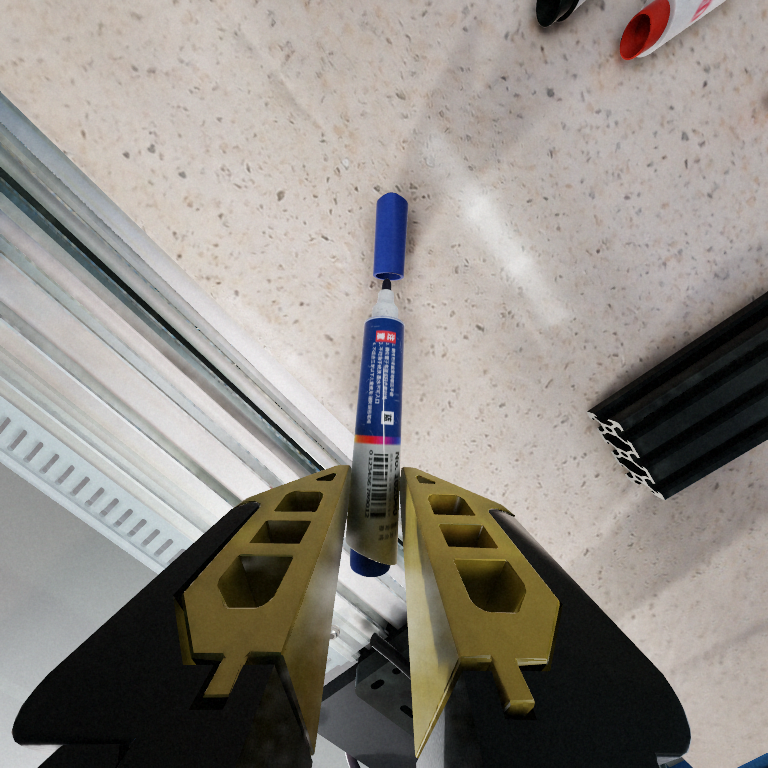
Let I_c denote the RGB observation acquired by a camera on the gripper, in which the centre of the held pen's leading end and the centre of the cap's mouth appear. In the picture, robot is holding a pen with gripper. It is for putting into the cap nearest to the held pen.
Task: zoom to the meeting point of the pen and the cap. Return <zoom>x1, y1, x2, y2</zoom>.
<zoom>330, 250, 440, 360</zoom>
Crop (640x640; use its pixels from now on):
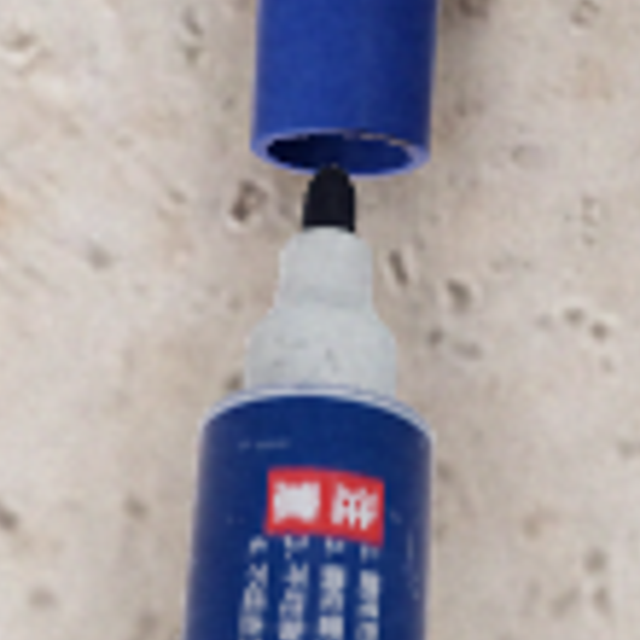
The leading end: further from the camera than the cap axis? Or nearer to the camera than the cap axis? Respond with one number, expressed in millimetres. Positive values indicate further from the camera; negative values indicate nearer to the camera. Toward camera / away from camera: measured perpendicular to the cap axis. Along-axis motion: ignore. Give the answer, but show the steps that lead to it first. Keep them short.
Leading end at (332, 169), cap at (339, 155)
Gap along the axis ≈ 2.7 mm
Pushed straight in, it lands at (334, 134)
Its miss has a component of 21.3 px nearer to the camera
Scale that way ≈ 3.3 px/mm
Offset = 21.3 / 3.3 = 6.5 mm
=> -6.5
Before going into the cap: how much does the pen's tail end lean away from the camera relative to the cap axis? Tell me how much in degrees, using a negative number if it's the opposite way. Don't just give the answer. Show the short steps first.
If it were straight, the pen would be seen about 76° from end-on
It's seen about 54° from end-on
Its tail end leans 76 - 54 = 22° nearer to the camera, so its leading end points further from the camera
=> -22
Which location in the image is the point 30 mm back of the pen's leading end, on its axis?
(311, 513)
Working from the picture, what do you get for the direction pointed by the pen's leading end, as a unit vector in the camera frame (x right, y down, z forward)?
[0.05, -0.98, 0.20]
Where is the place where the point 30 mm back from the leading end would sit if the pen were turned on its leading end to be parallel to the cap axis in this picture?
(312, 542)
